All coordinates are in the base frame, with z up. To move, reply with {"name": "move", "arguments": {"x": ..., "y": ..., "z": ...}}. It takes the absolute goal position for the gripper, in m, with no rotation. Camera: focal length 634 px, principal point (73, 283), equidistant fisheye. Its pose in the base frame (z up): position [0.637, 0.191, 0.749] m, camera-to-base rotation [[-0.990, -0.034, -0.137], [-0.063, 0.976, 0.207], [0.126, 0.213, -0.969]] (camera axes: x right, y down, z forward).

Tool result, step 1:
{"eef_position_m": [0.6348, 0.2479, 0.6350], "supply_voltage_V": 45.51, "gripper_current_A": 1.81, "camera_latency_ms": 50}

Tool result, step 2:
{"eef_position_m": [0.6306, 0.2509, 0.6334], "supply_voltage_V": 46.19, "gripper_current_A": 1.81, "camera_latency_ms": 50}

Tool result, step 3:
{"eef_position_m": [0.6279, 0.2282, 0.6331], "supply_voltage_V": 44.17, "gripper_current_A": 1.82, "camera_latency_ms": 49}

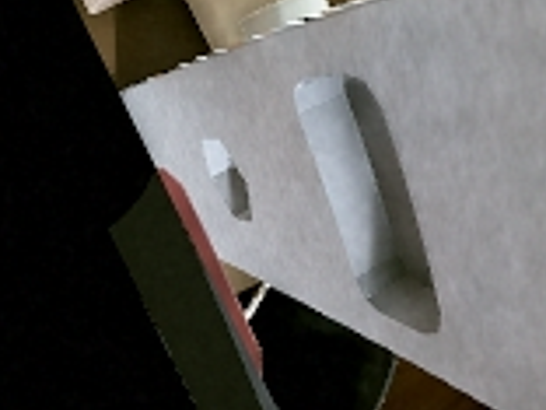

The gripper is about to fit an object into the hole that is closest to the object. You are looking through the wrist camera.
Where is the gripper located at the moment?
[0.6279, 0.2282, 0.6331]
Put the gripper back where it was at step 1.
{"name": "move", "arguments": {"x": 0.6348, "y": 0.2479, "z": 0.6350}}
